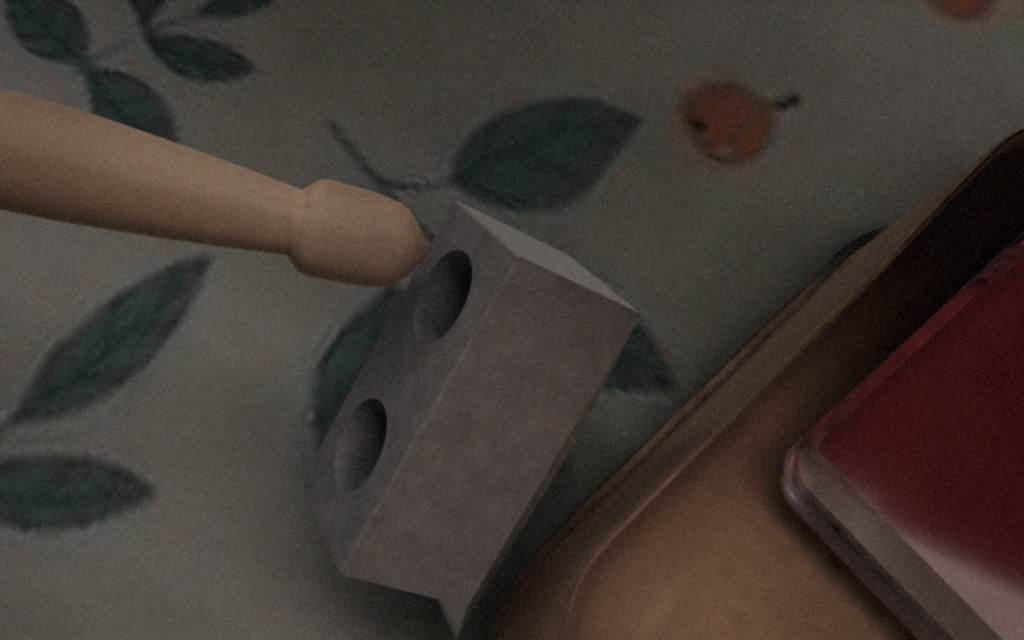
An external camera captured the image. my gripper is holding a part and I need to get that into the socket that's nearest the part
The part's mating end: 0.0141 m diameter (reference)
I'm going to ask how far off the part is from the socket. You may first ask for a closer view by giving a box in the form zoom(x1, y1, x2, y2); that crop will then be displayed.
zoom(120, 0, 610, 490)
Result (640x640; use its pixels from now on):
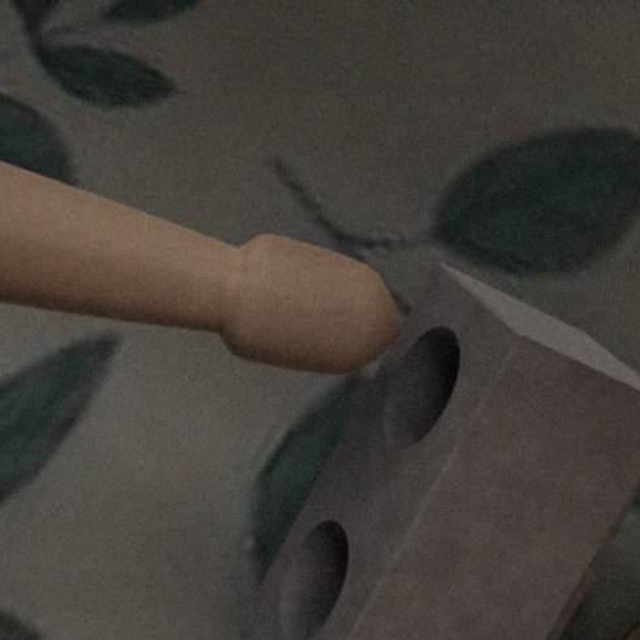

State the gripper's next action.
Tilt the part's rear end 10° toward the top of the picture and 13° nearer to the camera, pivoting on its leading end. Shift the part 4.7 mm toward the bottom of the picture. Then push it straight in.

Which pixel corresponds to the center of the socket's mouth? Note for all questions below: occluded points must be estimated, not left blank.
[420, 387]

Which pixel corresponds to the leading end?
[397, 331]

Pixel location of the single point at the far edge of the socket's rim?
[393, 374]

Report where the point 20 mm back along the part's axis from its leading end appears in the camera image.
[219, 286]

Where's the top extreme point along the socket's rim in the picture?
[447, 326]

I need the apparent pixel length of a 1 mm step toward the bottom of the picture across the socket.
8.8

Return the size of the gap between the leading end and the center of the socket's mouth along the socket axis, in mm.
5.6

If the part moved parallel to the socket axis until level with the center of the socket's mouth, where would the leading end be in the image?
[438, 349]
